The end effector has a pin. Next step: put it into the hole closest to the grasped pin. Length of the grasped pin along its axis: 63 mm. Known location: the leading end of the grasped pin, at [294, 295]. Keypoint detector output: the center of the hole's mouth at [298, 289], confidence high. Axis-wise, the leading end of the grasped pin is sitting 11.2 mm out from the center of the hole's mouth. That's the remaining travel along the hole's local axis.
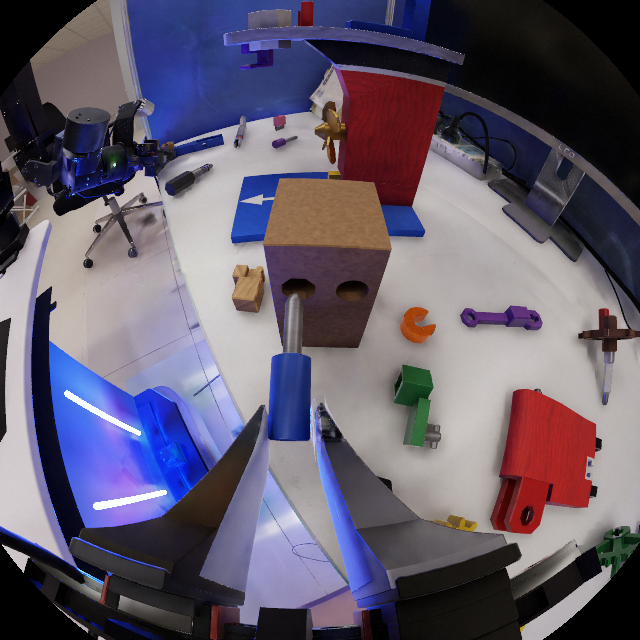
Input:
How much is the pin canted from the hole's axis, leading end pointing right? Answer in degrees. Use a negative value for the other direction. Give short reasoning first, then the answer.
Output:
Leading end at [294, 295]
50 mm back along its center line: [290, 408]
If it were straight, that would be at [287, 405]
The difference has a component of 2.9 px right
At about 2.63 px/mm, that's 2.9 / 2.63 = 1.1 mm
Its tail end leans asin(1.1 / 50) = 1° that way, so its leading end points left
Answer: -1

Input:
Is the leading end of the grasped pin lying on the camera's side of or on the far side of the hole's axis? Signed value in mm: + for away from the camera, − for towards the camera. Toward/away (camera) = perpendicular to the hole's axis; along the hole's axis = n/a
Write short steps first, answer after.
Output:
Leading end at [294, 295], hole at [298, 289]
Gap along the axis ≈ 11.2 mm
Pushed straight in, it lands at [296, 277]
Its miss has a component of 11.9 px towards the camera
Scale that way ≈ 1.28 px/mm
Offset = 11.9 / 1.28 = 9.3 mm
Answer: -9.3

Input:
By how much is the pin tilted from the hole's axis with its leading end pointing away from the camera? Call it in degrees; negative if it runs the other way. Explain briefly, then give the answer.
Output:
If it were straight, the pin would be seen about 53° from end-on
It's seen about 60° from end-on
Its tail end leans 60 - 53 = 7° away from the camera, so its leading end points towards the camera
Answer: -7
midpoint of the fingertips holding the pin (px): [290, 412]
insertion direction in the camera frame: [0.01, -0.85, 0.53]
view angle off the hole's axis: 52°
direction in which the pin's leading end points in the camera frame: [0.00, -0.91, 0.42]
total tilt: 7°
